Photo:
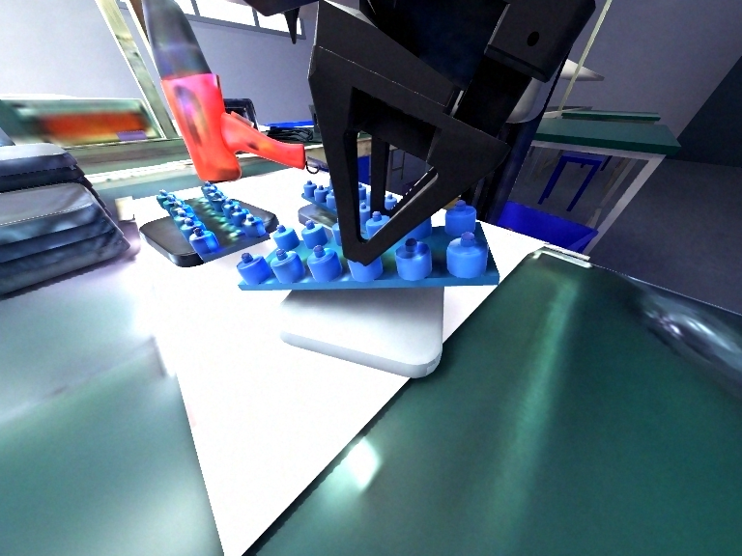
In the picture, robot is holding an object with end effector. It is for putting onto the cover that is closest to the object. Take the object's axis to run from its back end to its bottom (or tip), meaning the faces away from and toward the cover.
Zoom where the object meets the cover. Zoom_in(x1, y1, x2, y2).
zoom_in(160, 140, 540, 520)
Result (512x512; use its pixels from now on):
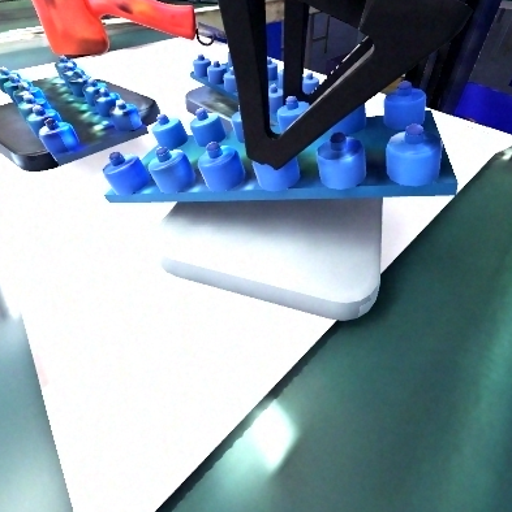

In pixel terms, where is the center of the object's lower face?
(267, 162)

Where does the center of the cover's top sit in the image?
(282, 195)

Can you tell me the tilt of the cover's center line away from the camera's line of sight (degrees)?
48

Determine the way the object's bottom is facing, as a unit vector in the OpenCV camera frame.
[0.22, 0.78, 0.58]

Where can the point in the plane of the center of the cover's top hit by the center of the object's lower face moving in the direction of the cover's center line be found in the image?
(268, 196)

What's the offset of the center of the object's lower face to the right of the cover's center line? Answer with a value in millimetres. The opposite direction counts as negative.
-8.5

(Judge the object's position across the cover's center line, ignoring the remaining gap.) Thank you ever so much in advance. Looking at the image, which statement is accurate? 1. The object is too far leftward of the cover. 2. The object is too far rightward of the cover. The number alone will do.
1

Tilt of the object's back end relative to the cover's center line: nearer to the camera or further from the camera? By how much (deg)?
4° further

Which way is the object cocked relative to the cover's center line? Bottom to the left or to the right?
right

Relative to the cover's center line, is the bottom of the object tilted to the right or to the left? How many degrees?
13° right

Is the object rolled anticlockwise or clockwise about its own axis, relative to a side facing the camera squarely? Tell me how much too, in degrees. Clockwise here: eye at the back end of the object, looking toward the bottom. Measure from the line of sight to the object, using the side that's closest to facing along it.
24° clockwise
